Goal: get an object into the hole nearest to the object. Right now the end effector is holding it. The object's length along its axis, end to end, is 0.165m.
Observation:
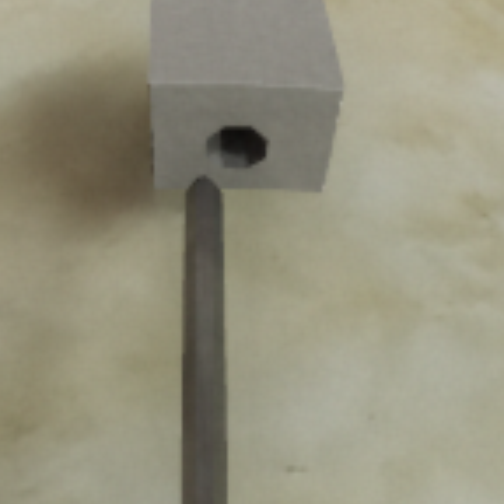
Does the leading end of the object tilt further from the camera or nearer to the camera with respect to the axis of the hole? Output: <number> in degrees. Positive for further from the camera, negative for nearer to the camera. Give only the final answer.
1

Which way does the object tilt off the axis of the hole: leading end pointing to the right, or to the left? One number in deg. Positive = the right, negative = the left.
1

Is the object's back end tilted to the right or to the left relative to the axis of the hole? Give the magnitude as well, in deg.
Left, 1°
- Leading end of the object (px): (203, 180)
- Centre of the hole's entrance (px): (236, 148)
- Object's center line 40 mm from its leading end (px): (204, 404)
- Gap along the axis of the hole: 5.7 mm
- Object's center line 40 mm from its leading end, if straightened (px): (211, 407)
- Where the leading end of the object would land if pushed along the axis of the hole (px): (202, 155)
